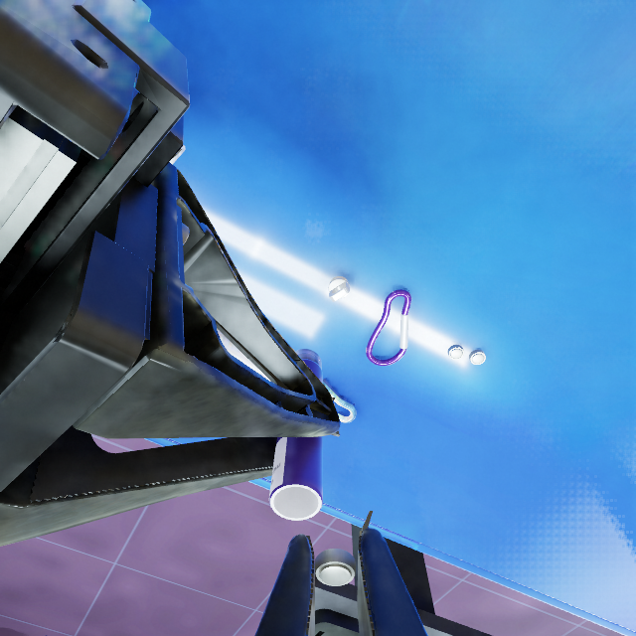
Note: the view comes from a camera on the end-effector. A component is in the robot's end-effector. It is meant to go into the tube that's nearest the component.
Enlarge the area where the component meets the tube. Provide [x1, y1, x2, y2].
[230, 430, 430, 630]
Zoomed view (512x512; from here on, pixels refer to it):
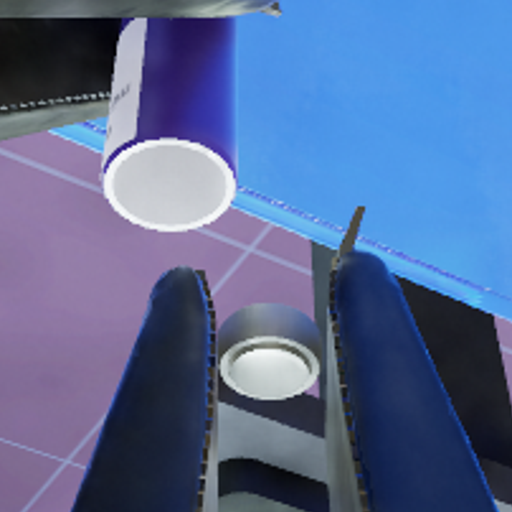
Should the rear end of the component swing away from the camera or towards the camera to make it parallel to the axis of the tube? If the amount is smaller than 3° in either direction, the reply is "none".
none
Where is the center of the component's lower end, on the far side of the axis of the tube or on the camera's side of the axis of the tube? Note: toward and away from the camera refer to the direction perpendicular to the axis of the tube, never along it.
Far side
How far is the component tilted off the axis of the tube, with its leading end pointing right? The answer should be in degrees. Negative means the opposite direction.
+0.2
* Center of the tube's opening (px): (169, 185)
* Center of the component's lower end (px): (269, 334)
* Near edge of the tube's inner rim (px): (169, 144)
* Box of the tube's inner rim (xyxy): [112, 144, 226, 223]
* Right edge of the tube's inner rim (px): (227, 187)
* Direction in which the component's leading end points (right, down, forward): [0.02, -0.46, 0.89]
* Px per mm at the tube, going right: 10.7
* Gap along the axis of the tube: 12.5 mm
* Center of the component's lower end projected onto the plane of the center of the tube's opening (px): (267, 209)
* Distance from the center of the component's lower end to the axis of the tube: 9.7 mm
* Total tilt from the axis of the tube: 0.7°
